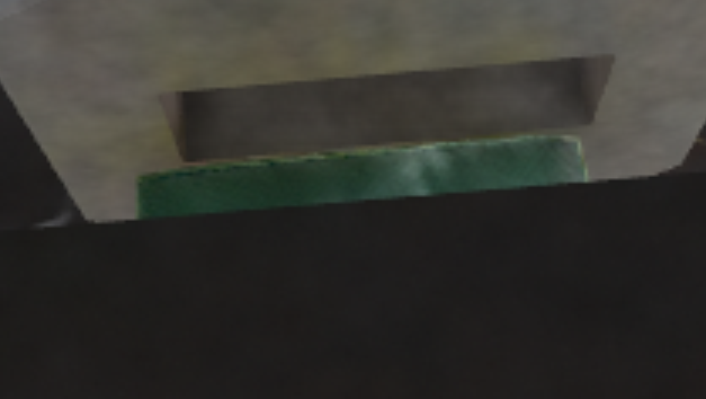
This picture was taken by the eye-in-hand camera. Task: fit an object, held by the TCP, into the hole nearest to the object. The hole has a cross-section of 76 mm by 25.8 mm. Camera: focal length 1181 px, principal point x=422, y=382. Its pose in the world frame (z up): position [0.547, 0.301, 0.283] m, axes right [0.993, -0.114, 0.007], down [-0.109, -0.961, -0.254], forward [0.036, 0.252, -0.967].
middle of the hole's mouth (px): x=389, y=110
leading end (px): x=359, y=170
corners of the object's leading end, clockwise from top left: x=134, y=166, x=579, y=127, x=554, y=173, x=157, y=209
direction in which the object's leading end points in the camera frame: [-0.11, -0.99, 0.13]
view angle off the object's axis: 72.2°
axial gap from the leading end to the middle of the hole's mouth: 9.8 mm
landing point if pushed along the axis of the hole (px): x=353, y=119

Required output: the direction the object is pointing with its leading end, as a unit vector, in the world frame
[0.00, 0.99, 0.13]

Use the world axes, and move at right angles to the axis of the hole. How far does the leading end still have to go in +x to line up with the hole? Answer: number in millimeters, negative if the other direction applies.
6.3

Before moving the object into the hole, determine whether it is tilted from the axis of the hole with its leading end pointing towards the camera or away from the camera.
towards

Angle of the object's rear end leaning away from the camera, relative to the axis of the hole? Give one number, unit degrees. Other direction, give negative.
7.2

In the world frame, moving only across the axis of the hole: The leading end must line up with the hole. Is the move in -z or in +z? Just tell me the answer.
+z

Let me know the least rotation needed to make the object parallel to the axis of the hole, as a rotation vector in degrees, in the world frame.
[-7, 0, 0]

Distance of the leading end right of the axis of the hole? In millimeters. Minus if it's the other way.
-6.4

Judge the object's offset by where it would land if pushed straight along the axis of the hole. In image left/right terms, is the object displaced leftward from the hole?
Yes
